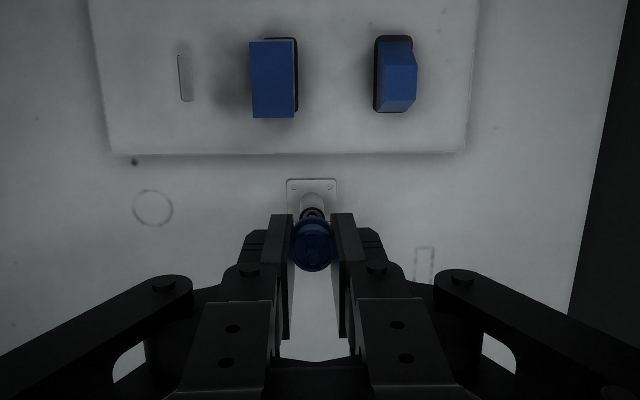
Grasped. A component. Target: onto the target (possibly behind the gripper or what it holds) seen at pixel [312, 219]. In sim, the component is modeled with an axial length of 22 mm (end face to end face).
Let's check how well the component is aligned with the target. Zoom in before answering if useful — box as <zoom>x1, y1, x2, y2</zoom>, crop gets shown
<zoom>240, 170, 360, 290</zoom>
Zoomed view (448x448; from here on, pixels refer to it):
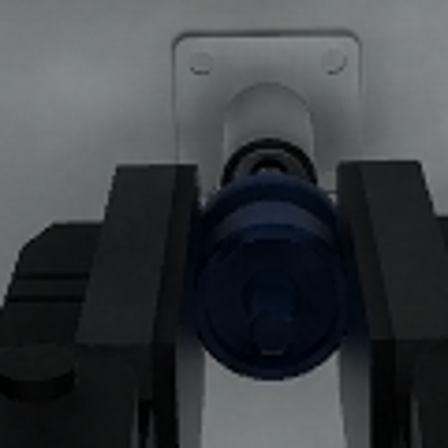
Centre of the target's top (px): (269, 185)
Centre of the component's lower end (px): (270, 250)
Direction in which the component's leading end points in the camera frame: [-0.02, -0.21, 0.98]
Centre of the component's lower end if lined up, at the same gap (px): (269, 193)
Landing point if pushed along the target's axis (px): (269, 241)
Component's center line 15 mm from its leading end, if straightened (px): (271, 327)
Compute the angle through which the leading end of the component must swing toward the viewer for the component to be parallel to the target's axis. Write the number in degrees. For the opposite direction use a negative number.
8
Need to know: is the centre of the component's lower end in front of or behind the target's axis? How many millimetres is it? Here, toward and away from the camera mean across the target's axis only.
5.3 mm behind
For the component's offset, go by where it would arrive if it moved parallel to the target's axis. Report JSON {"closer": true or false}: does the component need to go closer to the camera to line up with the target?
{"closer": true}
